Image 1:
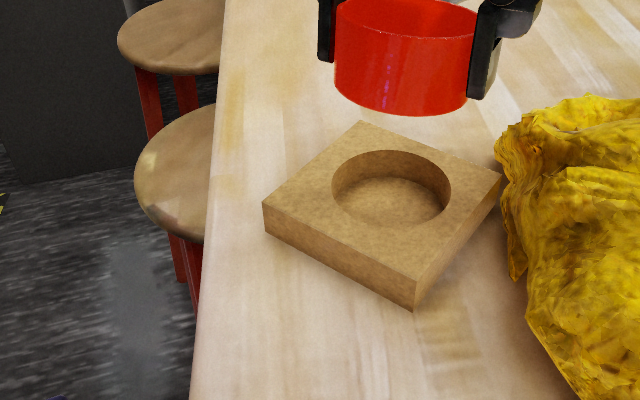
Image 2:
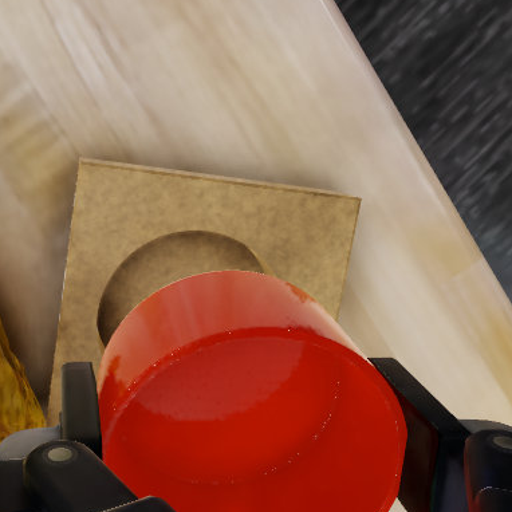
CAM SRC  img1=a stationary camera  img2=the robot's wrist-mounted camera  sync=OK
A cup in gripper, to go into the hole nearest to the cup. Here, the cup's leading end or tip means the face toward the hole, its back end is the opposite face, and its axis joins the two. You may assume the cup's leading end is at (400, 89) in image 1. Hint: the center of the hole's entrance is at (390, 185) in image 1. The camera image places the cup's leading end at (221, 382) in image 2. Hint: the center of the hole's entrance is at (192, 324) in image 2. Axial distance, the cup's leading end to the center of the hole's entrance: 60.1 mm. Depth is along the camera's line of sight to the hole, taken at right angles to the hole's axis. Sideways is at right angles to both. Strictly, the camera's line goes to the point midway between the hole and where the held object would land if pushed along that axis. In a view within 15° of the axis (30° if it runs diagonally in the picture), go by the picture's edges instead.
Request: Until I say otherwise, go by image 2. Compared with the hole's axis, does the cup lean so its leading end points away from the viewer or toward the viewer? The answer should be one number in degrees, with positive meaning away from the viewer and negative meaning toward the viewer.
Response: -8
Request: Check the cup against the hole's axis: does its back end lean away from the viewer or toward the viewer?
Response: Away
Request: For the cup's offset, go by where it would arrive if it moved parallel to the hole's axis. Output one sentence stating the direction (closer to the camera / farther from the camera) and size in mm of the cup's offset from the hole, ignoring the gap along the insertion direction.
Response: The cup is 4.1 mm closer to the camera.
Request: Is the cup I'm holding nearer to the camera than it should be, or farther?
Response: It's nearer than it should be.
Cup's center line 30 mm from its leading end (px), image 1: (410, 21)
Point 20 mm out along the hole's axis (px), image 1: (392, 155)
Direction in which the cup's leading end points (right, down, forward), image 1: [-0.07, 0.83, 0.55]
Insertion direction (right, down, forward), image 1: [0.02, 0.74, 0.67]
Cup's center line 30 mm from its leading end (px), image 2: (248, 459)
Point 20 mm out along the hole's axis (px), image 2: (202, 343)
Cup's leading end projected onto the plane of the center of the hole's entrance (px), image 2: (184, 315)
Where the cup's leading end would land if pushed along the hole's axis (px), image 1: (392, 190)
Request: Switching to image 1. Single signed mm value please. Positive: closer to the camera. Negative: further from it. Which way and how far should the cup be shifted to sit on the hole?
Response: -3.9
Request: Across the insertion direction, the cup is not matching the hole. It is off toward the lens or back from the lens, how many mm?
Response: Toward the lens, 3.9 mm.
